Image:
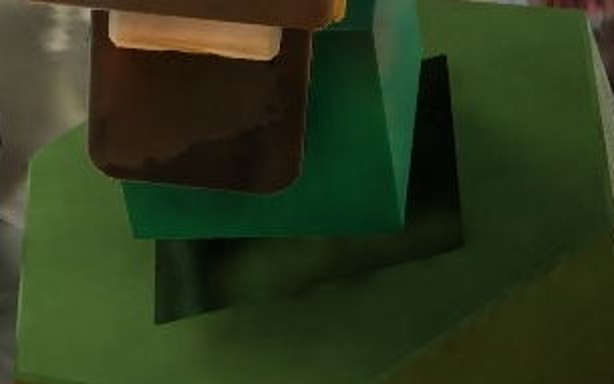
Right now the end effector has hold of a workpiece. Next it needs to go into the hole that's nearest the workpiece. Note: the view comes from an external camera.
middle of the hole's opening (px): (304, 186)
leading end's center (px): (280, 144)
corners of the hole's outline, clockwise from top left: (158, 129), (446, 53), (464, 248), (153, 326)
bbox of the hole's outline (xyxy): [153, 53, 464, 326]
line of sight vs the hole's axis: 53°
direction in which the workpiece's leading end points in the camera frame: [0.14, 0.71, 0.69]
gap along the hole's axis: 6.4 mm
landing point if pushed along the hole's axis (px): (298, 187)

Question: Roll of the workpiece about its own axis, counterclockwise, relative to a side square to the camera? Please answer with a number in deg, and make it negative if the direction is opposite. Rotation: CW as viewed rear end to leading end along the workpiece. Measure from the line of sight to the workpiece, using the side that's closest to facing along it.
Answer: -13

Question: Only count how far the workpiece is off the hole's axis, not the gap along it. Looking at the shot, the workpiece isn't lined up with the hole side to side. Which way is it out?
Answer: Left

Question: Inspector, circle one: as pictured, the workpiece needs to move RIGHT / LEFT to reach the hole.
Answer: Right

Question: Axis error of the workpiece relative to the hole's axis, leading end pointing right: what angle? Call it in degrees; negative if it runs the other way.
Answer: -9

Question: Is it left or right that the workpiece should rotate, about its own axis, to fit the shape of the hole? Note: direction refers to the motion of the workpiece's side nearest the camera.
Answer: right

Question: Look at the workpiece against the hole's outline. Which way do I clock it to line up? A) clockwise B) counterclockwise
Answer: B

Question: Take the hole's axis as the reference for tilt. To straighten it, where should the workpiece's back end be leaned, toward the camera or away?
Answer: It should be leaned away from the camera.
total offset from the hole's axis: 0.7 mm
